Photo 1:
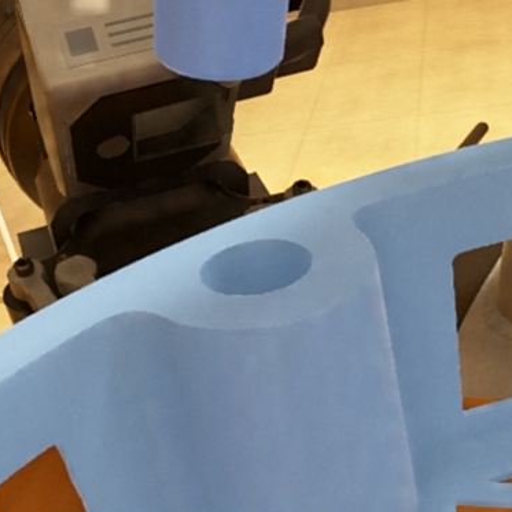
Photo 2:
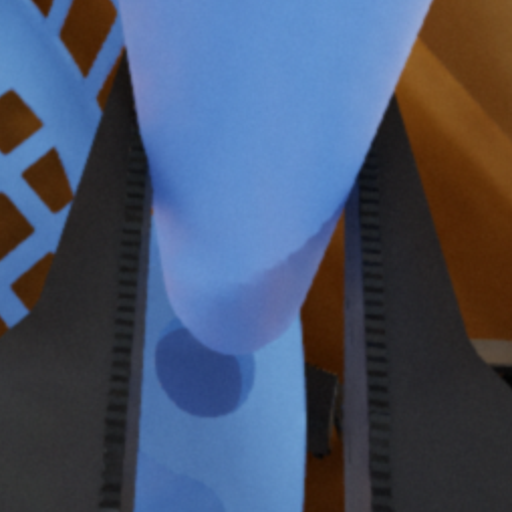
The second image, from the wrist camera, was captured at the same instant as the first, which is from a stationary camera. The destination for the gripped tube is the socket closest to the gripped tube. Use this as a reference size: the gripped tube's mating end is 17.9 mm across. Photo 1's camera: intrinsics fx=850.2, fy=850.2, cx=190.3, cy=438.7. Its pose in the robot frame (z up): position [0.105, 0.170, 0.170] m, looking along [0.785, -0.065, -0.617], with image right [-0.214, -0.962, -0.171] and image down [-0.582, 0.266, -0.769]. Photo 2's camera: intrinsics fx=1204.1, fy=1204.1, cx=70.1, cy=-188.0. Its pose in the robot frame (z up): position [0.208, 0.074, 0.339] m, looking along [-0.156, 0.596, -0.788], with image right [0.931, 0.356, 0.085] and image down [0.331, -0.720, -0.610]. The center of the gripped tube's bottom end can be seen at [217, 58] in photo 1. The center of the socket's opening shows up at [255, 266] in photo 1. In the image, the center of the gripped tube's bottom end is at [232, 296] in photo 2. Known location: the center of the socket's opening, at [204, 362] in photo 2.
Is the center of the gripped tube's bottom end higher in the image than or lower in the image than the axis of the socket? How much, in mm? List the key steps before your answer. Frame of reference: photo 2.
Leading end at [232, 296], socket at [204, 362]
Gap along the axis ≈ 33.6 mm
Pushed straight in, it lands at [197, 349]
Its miss has a component of 12.6 px up in the image
Scale that way ≈ 5.74 px/mm
Offset = 12.6 / 5.74 = 2.2 mm
Answer: Higher, 2.2 mm

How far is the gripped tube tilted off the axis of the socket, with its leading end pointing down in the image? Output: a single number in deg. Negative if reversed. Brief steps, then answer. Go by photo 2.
Leading end at [232, 296]
50 mm back along its center line: [239, 232]
If it were straight, that would be at [304, 185]
The difference has a component of 45.6 px down in the image
At about 7.63 px/mm, that's 45.6 / 7.63 = 6.0 mm
Its back end leans asin(6.0 / 50) = 7° that way, so its leading end points up in the image
Answer: -7

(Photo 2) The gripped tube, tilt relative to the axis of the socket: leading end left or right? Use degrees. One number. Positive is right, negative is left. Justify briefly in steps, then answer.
Leading end at [232, 296]
50 mm back along its center line: [239, 232]
If it were straight, that would be at [304, 185]
The difference has a component of 67.5 px left
At about 7.54 px/mm, that's 67.5 / 7.54 = 9.0 mm
Its back end leans asin(9.0 / 50) = 10° that way, so its leading end points right
Answer: 10

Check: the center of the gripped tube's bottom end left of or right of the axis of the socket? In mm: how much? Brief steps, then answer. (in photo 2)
Leading end at [232, 296], socket at [204, 362]
Gap along the axis ≈ 33.6 mm
Pushed straight in, it lands at [197, 349]
Its miss has a component of 6.1 px left
Scale that way ≈ 5.31 px/mm
Offset = 6.1 / 5.31 = 1.1 mm
Answer: Left, 1.1 mm
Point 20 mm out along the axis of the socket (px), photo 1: [239, 147]
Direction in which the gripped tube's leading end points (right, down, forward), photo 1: [-0.03, 0.72, 0.69]
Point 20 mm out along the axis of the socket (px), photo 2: [224, 333]
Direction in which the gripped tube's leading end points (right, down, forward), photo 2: [0.10, 0.51, 0.85]
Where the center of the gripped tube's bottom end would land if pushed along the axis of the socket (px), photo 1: [248, 273]
